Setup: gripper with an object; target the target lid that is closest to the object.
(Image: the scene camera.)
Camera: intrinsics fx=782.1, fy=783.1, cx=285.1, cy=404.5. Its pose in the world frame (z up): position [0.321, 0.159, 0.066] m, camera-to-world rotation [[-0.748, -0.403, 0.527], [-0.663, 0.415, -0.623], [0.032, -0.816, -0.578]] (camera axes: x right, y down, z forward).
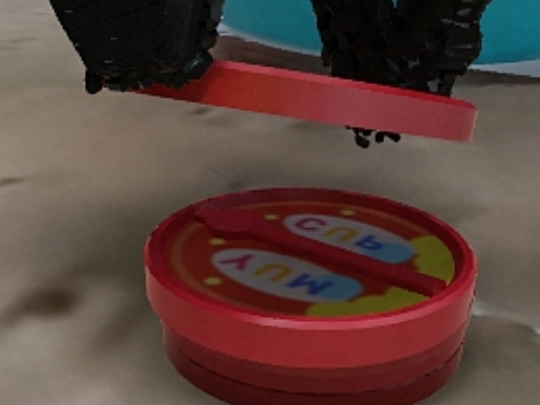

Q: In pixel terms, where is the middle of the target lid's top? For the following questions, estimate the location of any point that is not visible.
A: (311, 243)

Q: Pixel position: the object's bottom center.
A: (281, 112)

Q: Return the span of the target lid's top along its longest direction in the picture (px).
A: 333 px

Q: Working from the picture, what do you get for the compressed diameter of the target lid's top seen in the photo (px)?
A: 138 px

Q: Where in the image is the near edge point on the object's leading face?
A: (282, 116)

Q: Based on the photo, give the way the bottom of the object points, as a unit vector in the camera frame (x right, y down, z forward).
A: [-0.14, 0.92, 0.36]

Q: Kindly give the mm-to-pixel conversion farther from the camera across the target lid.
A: 2.7

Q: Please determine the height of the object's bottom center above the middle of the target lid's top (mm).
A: 20.1 mm

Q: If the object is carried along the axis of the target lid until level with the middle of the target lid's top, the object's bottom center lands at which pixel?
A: (277, 253)

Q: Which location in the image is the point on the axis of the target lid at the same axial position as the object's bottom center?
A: (318, 105)

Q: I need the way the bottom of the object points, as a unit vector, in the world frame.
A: [-0.08, 0.25, -0.96]

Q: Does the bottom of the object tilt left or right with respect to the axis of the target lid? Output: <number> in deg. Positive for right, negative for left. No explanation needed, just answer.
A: -6

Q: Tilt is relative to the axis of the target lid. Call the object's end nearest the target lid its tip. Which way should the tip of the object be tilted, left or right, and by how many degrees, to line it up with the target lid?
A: Right, 6 degrees

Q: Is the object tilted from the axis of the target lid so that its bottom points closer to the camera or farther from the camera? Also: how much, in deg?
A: closer, 14°

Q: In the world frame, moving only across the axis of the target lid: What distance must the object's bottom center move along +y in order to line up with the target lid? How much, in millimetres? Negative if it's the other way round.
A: -6.4

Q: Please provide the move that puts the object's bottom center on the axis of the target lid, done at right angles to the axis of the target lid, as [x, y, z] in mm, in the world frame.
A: [-1.0, -6.4, 0.0]

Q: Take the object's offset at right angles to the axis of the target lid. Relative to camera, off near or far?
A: Near

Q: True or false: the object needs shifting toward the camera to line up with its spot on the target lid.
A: False

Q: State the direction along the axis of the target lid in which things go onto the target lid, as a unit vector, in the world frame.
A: [0.00, 0.00, -1.00]

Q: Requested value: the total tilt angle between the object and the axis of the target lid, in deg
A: 15°
